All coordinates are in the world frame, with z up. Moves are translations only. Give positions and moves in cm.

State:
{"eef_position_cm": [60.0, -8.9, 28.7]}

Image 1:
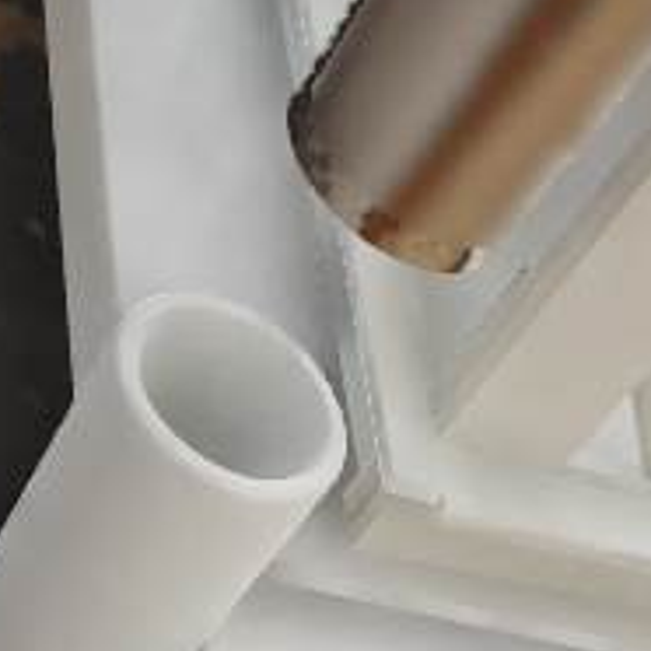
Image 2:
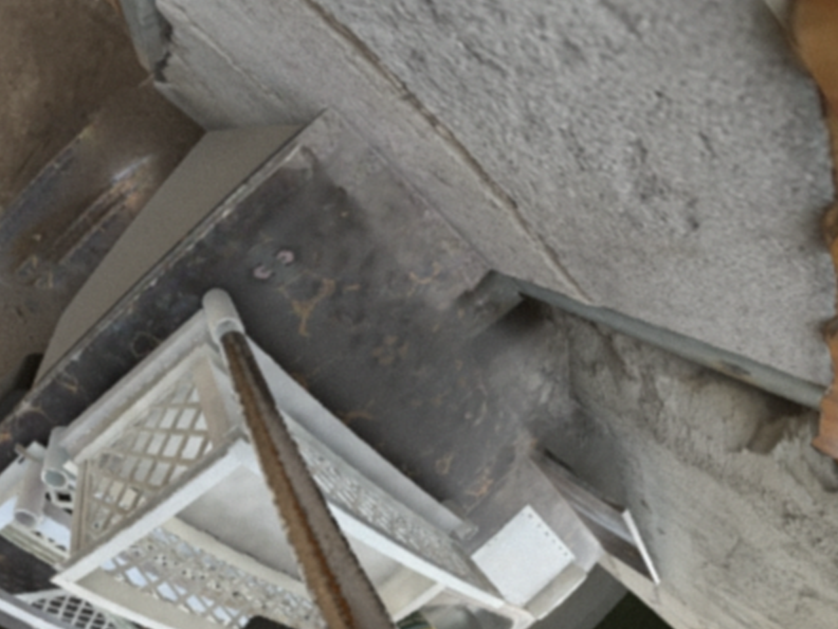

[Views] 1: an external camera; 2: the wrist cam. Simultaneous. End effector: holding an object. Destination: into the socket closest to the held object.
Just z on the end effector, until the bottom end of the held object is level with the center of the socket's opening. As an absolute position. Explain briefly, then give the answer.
Now at [60.0, -8.9, 28.7]
Move by [0.0, 0.0, -2.8]
x: 60.0 + 0.0 = 60.0
y: -8.9 + 0.0 = -8.9
z: 28.7 - 2.8 = 25.9
Answer: [60.0, -8.9, 25.9]
